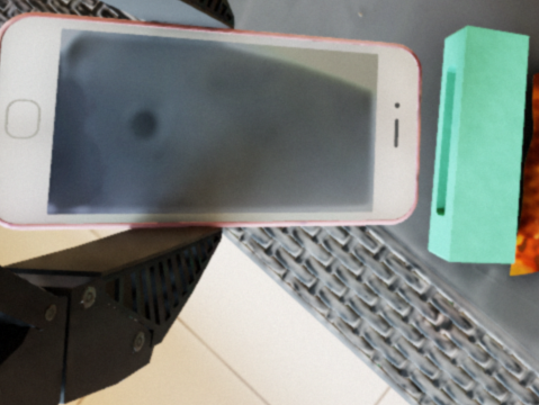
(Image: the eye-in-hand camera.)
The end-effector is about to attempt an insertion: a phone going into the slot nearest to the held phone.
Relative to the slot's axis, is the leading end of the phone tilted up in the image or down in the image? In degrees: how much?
3.6° up
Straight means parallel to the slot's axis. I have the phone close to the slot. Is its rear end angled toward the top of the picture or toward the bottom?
Bottom
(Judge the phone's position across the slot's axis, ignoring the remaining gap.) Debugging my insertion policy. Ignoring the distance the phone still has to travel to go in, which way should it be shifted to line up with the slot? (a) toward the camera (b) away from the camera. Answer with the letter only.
b
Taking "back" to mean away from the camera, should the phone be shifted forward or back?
back
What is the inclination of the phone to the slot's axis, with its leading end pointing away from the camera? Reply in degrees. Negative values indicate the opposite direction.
-0.4
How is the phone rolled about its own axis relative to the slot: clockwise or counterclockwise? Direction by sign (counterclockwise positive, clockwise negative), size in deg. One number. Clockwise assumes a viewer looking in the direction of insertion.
-1.1
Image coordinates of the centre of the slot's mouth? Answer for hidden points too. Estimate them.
(446, 138)
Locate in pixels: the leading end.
(417, 134)
